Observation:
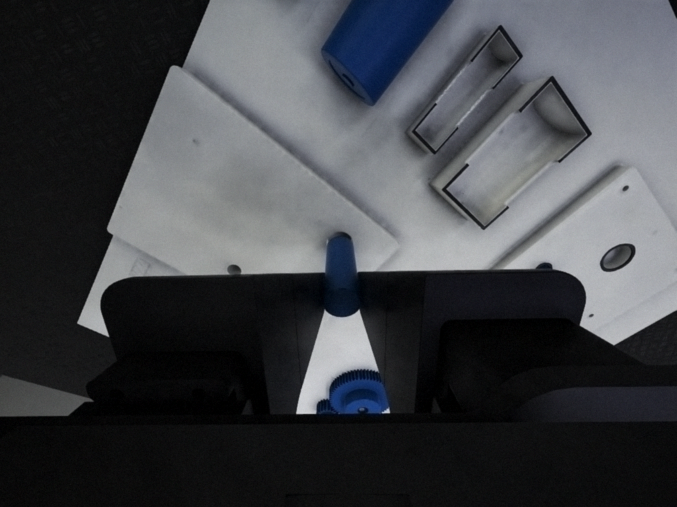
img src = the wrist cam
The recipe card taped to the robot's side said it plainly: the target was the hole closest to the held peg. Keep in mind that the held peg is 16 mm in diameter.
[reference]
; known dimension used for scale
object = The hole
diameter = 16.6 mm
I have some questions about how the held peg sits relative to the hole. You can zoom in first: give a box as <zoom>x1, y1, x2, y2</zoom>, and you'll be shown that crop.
<zoom>280, 190, 410, 320</zoom>
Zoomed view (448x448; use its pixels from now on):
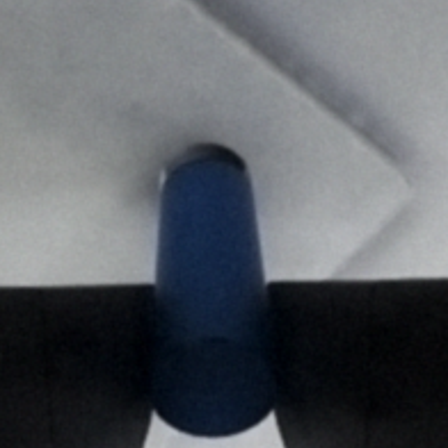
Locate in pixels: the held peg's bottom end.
[207, 198]
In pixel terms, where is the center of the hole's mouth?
[205, 186]
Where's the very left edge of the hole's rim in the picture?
[159, 188]
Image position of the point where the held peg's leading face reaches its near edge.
[204, 156]
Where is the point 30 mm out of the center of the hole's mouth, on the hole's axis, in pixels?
[209, 266]
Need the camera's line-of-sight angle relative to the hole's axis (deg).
24
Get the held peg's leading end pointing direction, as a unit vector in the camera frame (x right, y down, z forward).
[-0.01, -0.50, 0.87]
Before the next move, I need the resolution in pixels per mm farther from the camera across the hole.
4.9
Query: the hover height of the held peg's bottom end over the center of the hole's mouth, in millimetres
10.5
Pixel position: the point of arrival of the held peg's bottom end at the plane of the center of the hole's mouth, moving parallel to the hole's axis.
[205, 174]
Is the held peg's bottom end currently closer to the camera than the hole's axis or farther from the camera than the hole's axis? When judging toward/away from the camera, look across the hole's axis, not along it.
closer
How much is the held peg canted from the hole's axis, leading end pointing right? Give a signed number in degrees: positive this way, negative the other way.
+1
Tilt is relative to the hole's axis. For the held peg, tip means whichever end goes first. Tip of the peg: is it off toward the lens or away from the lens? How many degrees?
Toward the lens, 4°
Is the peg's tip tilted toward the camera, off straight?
Yes.
